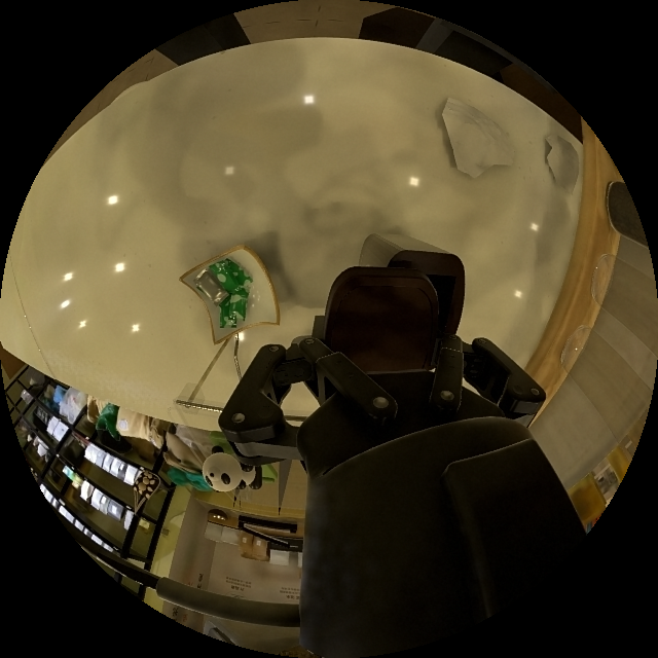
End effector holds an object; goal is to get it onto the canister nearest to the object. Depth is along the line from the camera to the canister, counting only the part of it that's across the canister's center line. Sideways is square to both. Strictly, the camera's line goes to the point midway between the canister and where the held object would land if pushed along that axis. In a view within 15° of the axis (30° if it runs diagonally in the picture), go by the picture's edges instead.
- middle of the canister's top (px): [420, 319]
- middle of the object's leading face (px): [378, 342]
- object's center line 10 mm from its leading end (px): [381, 351]
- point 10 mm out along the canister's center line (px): [426, 326]
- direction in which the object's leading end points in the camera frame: [0.01, -0.49, 0.87]
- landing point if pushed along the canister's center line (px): [375, 335]
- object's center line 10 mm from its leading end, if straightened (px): [381, 351]
